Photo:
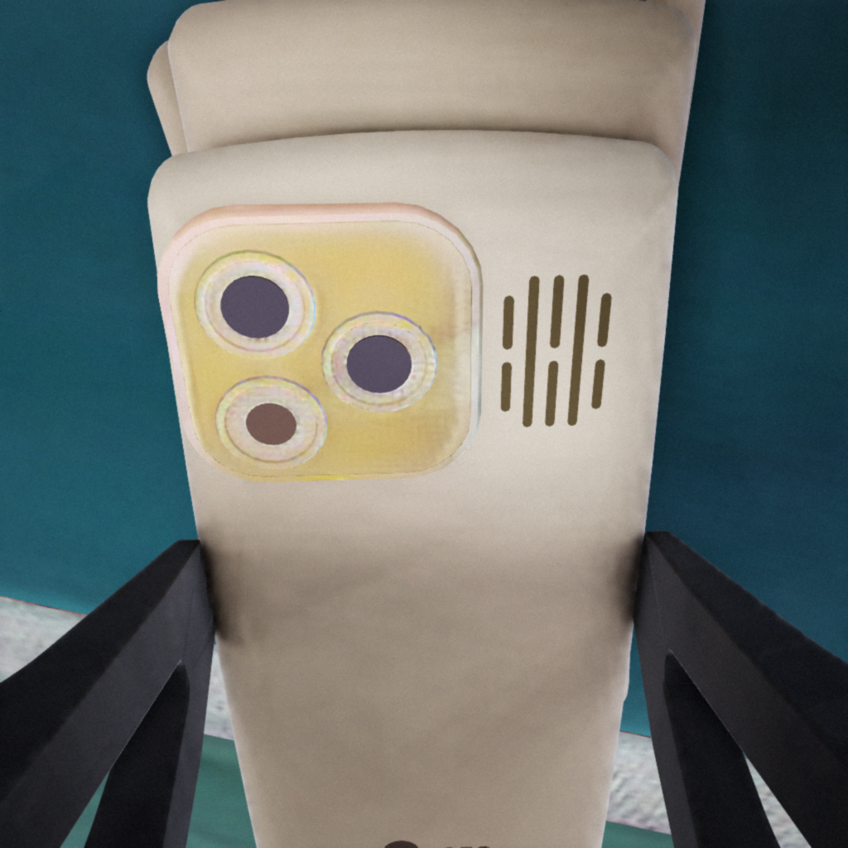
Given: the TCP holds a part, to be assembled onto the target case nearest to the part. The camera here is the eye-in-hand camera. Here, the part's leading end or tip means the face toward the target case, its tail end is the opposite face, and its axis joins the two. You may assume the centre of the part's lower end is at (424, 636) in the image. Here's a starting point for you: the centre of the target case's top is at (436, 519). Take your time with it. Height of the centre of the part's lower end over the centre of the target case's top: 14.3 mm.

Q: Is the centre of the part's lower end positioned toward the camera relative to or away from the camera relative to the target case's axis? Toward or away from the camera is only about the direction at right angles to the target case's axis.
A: away
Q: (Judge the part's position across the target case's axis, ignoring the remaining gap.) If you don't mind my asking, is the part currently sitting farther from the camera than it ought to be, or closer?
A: farther
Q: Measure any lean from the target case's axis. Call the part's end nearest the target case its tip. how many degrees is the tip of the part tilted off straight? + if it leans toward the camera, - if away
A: -10°
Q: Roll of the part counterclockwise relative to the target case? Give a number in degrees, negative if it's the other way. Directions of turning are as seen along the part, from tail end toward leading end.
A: -2
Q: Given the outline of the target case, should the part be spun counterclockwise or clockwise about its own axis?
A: counterclockwise
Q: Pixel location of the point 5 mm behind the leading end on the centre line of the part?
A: (425, 664)
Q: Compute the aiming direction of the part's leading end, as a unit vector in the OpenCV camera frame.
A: [-0.02, -0.55, 0.84]
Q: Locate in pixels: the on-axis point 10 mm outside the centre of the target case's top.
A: (427, 574)
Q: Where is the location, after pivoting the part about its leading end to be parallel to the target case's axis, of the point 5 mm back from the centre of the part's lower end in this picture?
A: (419, 668)
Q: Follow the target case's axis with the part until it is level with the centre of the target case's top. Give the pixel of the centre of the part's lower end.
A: (437, 555)
